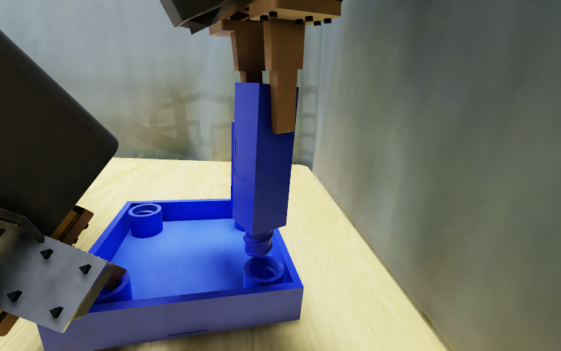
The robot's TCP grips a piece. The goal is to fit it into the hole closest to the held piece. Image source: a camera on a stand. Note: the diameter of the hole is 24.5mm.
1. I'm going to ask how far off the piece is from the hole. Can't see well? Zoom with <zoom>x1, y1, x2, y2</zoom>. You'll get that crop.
<zoom>150, 150, 320, 320</zoom>
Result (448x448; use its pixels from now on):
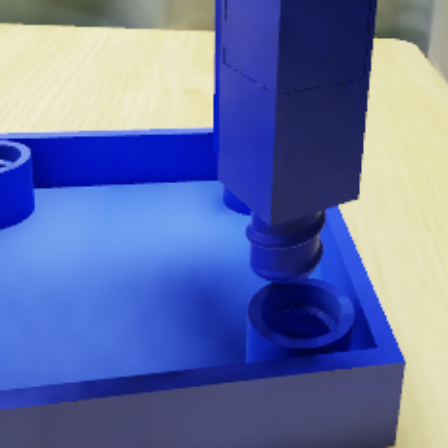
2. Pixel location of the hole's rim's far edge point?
(302, 284)
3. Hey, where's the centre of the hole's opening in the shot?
(301, 310)
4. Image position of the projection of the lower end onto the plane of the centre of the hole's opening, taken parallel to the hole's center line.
(281, 296)
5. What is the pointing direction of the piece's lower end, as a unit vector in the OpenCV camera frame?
[-0.08, 0.95, 0.31]
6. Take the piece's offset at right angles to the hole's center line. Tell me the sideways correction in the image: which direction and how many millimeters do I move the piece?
Right, 6.2 mm
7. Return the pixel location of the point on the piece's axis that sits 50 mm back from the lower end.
(291, 108)
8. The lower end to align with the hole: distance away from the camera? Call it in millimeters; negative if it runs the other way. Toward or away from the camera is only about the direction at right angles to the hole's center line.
-5.8
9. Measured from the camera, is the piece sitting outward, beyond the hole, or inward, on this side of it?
Outward
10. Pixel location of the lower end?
(283, 263)
